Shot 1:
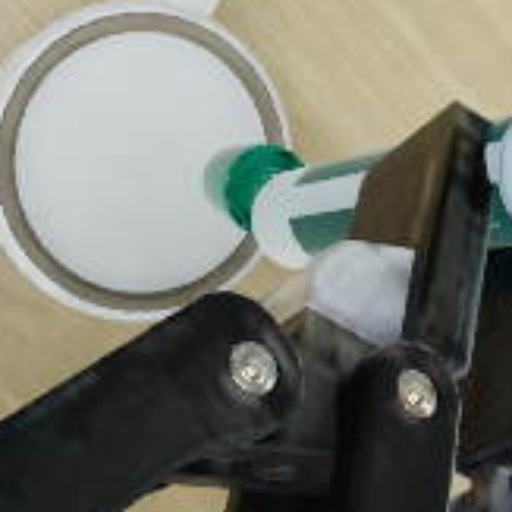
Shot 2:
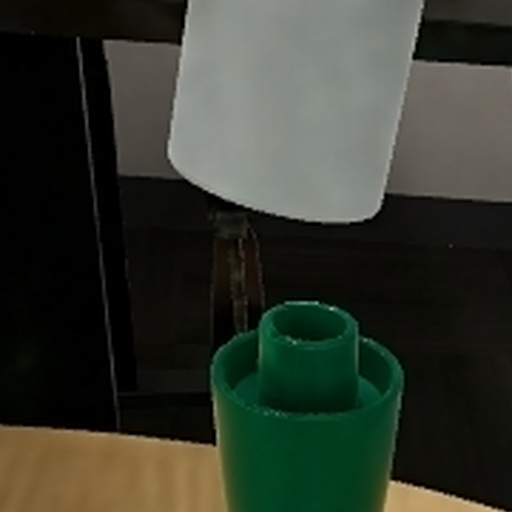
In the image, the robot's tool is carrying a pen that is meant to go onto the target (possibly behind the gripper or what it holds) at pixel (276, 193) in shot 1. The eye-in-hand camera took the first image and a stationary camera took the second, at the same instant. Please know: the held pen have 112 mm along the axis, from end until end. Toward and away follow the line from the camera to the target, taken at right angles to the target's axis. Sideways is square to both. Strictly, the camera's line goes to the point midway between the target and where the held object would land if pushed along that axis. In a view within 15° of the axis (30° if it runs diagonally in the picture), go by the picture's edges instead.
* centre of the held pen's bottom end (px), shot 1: (296, 219)
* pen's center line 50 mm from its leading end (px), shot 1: (427, 197)
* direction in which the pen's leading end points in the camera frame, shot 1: [-0.41, 0.25, 0.88]
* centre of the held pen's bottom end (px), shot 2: (276, 184)
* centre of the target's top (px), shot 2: (309, 322)
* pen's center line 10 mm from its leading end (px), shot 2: (296, 66)
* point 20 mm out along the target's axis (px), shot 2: (314, 112)
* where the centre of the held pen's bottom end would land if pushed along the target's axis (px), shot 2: (276, 329)
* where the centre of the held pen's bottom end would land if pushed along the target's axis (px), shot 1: (271, 211)
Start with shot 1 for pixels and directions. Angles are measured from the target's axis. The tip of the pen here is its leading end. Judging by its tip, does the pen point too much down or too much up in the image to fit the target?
down
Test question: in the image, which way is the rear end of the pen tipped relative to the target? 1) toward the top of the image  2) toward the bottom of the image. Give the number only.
1
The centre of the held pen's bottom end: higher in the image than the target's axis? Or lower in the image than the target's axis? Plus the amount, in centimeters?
lower, 0.36 cm
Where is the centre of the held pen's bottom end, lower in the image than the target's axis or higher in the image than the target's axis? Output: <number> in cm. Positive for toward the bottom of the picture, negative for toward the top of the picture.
0.36
